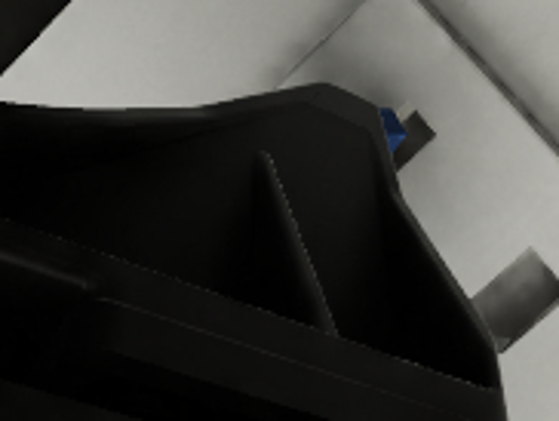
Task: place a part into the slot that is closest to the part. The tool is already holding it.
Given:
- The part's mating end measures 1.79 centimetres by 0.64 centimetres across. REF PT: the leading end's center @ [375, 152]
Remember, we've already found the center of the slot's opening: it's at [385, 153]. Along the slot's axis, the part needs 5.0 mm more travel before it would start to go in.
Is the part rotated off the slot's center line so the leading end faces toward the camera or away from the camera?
Toward
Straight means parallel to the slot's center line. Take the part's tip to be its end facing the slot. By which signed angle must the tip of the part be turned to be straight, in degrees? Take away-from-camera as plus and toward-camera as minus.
+28°
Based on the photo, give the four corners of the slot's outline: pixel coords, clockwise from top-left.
[334, 171], [408, 101], [437, 134], [361, 204]
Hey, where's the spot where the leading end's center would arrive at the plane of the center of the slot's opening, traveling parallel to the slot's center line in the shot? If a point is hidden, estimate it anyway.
[383, 151]
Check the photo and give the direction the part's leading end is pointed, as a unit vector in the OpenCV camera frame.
[0.70, 0.02, 0.71]
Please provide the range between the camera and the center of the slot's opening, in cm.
19.6 cm
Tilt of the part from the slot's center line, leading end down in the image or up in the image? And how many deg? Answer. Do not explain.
Down, 4°
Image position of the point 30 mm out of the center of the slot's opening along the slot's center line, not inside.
[330, 160]
